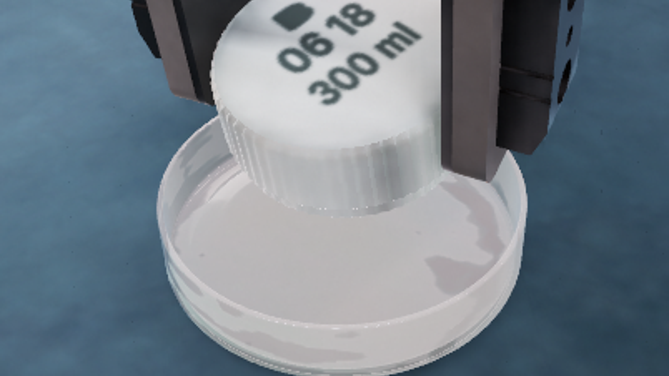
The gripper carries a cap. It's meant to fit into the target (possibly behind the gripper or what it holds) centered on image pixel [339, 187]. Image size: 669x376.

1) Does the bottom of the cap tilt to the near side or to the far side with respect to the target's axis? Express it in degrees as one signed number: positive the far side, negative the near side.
11
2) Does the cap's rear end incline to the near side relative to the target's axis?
Yes
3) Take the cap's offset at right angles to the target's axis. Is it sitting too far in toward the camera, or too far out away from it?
Too far out away from it
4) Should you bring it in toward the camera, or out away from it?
In toward the camera
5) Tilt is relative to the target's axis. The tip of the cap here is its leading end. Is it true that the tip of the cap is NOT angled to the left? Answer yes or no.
yes
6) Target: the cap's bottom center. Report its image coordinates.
(352, 121)
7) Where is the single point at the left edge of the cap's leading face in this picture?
(235, 132)
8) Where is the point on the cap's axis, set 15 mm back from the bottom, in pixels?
(340, 57)
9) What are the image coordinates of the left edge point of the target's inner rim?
(163, 191)
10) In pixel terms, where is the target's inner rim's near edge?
(342, 325)
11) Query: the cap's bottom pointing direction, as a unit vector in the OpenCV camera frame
[0.16, 0.67, 0.72]
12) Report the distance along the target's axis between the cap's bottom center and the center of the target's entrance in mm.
8.6 mm
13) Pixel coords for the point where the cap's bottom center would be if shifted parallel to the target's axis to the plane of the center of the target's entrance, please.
(353, 162)
